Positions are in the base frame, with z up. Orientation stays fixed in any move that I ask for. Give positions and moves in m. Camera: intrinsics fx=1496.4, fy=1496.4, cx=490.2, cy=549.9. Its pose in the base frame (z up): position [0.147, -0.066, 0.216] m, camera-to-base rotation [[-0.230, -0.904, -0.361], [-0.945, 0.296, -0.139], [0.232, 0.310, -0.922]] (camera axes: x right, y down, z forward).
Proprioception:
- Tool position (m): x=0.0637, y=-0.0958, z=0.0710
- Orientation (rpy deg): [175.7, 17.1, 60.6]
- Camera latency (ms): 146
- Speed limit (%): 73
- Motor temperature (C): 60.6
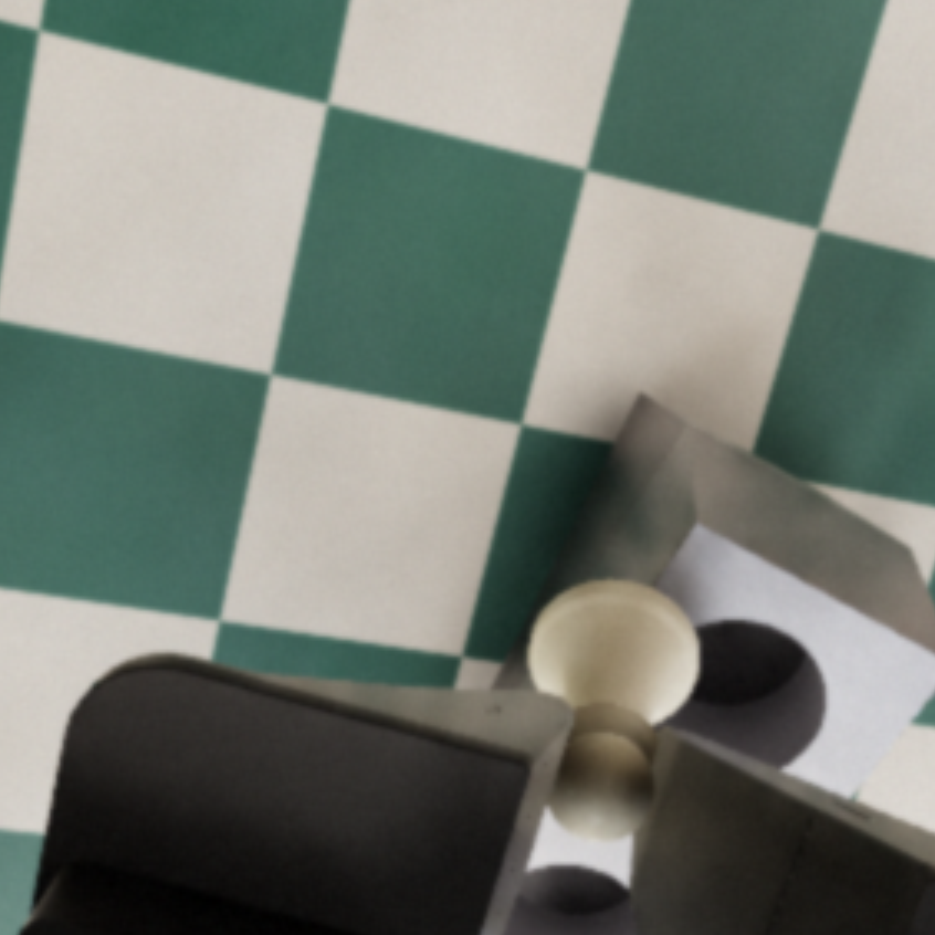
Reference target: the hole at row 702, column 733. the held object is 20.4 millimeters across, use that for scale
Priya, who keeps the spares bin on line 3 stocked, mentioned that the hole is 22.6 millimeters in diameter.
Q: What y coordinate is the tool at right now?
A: -0.0958 m

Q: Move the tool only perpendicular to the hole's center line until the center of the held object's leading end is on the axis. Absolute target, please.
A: x=0.0527, y=-0.1079, z=0.0753

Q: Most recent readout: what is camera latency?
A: 146 ms
